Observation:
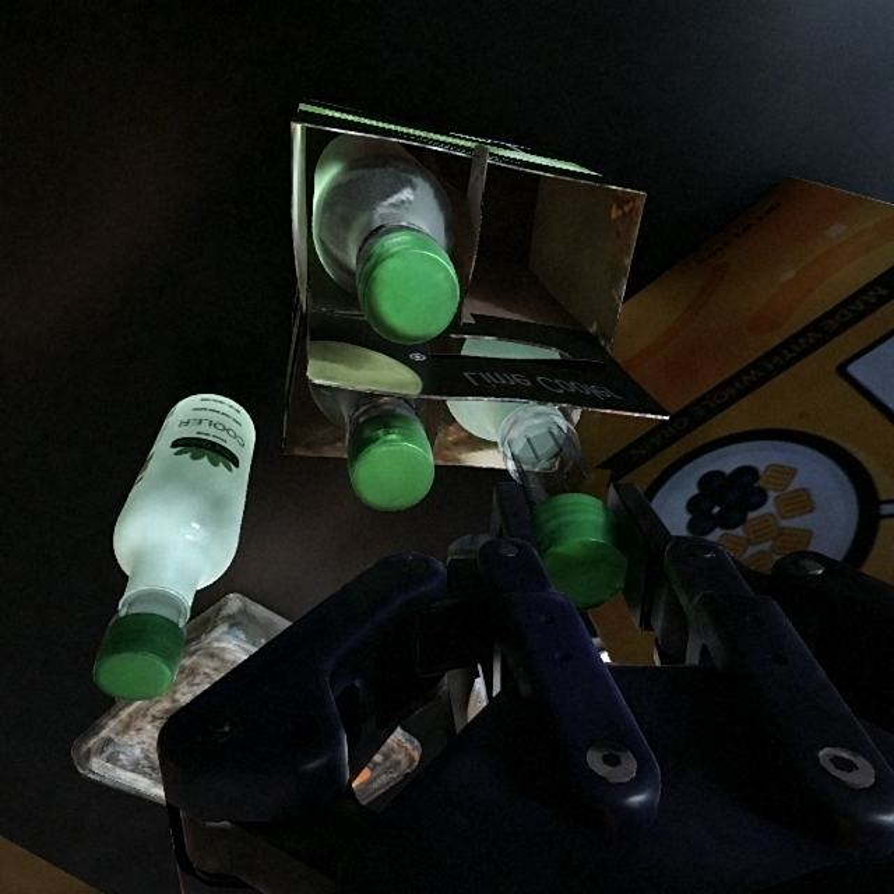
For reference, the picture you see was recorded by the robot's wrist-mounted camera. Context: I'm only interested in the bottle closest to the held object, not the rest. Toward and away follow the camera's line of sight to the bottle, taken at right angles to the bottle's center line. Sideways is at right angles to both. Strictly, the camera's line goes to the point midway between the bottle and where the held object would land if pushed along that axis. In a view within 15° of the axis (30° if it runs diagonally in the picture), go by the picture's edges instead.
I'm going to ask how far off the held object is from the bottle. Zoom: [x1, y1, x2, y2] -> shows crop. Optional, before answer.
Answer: [440, 420, 670, 650]
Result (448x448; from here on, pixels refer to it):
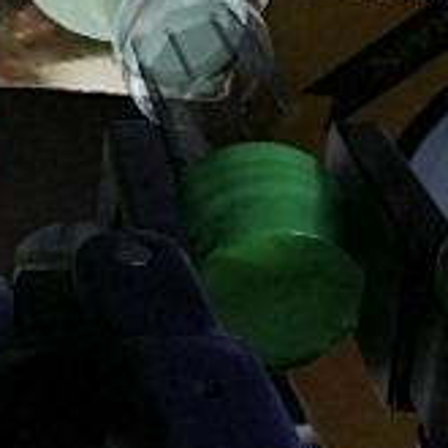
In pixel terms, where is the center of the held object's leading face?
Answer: [246, 214]
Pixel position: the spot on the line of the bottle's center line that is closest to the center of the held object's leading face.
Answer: [294, 239]
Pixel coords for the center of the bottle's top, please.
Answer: [227, 115]
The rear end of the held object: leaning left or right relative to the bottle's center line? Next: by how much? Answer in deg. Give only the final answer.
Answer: left, 8.9°
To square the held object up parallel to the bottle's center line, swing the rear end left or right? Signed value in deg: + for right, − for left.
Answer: +8.9
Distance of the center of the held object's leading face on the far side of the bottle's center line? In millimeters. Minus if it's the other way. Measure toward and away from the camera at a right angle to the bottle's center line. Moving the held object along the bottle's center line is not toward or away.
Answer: -8
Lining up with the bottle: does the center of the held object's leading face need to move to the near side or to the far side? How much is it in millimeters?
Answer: far side, 8 mm
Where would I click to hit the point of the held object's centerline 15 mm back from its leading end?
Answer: [266, 294]
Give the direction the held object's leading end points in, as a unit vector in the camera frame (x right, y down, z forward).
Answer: [-0.01, -0.55, 0.83]
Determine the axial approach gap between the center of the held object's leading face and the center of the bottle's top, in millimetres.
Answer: 31 mm
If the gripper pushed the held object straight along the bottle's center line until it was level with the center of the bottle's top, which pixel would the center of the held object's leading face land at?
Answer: [184, 91]
